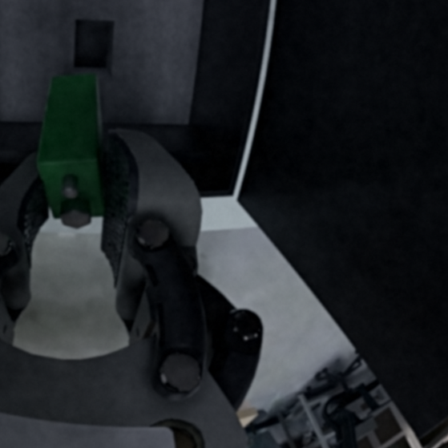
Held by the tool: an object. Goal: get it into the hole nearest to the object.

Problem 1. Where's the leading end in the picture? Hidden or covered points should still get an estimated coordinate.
(77, 103)
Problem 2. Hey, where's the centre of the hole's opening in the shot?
(93, 48)
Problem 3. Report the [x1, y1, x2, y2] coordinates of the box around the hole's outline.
[73, 18, 114, 78]
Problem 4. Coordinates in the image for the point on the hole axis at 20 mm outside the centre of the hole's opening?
(96, 55)
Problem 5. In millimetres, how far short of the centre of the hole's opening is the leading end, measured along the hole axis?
Unclear from nearly end-on: roughly 42 to 62 mm. A side view would settle it.
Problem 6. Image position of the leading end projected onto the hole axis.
(102, 67)
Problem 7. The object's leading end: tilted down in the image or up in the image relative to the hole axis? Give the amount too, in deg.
Up, 17°
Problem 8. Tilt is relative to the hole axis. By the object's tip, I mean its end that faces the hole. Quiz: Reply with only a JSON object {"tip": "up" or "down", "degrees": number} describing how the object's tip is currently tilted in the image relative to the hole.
{"tip": "up", "degrees": 17}
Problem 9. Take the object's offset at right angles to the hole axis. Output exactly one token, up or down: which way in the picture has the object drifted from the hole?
down
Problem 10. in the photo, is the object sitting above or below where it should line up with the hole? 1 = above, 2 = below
2
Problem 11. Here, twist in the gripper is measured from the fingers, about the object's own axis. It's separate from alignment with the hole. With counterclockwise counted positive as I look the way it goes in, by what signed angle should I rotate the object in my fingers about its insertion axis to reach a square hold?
-7°
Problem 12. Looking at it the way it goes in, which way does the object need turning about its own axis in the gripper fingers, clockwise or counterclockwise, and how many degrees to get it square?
7° clockwise
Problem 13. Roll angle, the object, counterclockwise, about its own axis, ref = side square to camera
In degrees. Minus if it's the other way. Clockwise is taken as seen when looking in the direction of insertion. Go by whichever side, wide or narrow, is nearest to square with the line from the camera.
9
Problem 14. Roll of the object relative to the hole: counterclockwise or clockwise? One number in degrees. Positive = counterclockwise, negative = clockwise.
9
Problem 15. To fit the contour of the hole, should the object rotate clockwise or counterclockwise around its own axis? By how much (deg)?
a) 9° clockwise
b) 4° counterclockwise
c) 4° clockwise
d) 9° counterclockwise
a
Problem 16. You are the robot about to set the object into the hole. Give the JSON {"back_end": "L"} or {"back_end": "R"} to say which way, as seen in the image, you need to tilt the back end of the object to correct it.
{"back_end": "R"}
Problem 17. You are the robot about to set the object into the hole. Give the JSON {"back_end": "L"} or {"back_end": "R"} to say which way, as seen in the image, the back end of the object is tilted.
{"back_end": "L"}
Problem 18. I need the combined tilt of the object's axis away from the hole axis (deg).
17°
